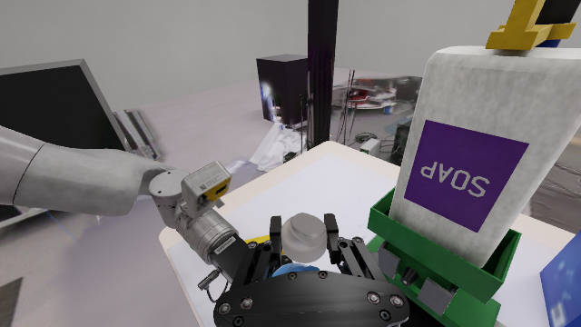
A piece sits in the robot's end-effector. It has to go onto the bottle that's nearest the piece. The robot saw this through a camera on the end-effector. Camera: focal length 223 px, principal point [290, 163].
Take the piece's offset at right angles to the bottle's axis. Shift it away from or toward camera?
Toward
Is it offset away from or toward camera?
Away
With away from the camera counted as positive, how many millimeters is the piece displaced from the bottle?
8 mm
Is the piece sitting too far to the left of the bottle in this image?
Yes
